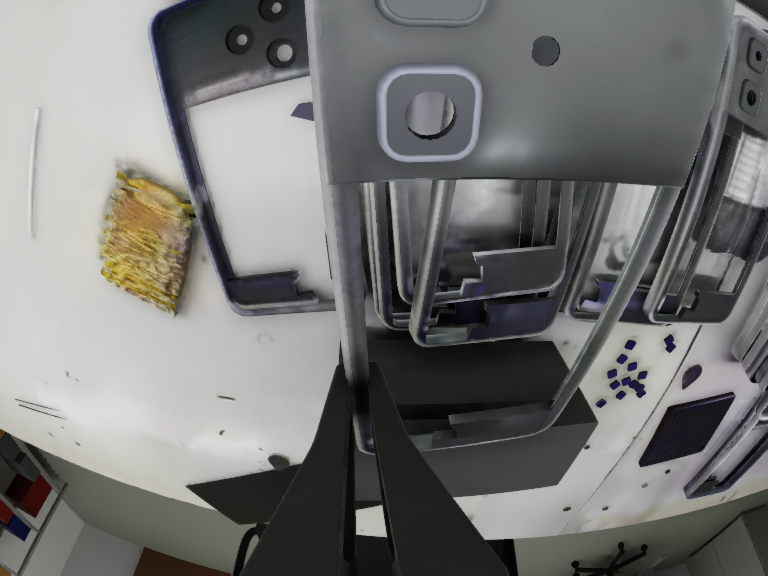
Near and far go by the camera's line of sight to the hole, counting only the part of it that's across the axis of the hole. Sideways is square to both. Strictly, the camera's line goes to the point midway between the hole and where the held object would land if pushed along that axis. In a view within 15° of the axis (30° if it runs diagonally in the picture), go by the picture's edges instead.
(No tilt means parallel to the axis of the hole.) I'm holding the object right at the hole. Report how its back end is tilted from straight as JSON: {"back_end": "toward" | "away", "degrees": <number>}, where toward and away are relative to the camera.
{"back_end": "toward", "degrees": 13}

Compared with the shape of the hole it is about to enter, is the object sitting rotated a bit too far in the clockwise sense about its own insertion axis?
No

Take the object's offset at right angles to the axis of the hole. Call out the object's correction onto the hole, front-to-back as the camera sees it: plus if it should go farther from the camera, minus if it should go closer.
+21.7 mm
